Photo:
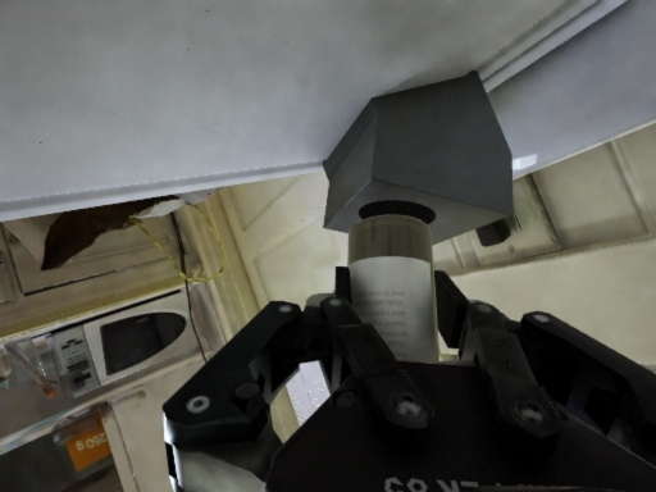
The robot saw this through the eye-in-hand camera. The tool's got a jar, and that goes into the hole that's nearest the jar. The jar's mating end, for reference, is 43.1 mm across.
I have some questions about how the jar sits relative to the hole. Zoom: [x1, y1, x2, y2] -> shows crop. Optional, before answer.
[250, 60, 580, 390]
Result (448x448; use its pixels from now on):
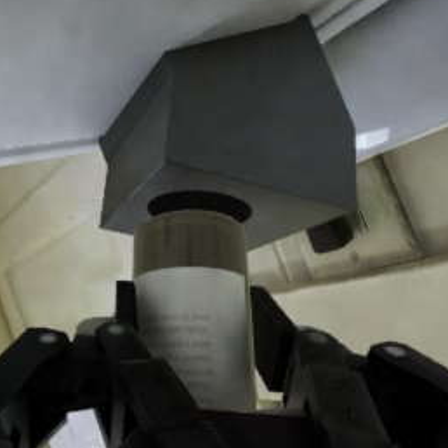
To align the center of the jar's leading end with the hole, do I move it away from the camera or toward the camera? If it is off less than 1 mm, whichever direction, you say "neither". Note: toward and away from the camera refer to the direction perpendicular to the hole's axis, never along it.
Away
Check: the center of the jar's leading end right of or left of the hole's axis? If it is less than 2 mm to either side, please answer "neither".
Left
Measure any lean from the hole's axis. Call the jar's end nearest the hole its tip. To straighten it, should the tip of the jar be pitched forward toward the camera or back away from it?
The tip should be pitched forward toward the camera.
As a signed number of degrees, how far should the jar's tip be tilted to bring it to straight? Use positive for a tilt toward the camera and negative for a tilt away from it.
+5°
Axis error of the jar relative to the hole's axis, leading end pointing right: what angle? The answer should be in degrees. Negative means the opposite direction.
-5
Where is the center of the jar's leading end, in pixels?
(188, 231)
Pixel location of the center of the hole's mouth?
(198, 211)
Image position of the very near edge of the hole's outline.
(200, 190)
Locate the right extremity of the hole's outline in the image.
(251, 214)
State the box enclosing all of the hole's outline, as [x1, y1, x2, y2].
[147, 190, 251, 229]
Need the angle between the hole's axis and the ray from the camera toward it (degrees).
69
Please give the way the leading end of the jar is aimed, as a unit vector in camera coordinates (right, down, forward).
[0.05, -0.94, 0.35]
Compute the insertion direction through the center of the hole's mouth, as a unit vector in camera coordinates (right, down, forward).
[0.13, -0.96, 0.26]
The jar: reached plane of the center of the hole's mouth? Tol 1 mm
No
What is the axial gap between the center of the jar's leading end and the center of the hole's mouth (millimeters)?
16.1
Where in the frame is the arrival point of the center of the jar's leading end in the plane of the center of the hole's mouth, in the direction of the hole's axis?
(191, 194)
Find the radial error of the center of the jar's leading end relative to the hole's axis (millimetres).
19.2
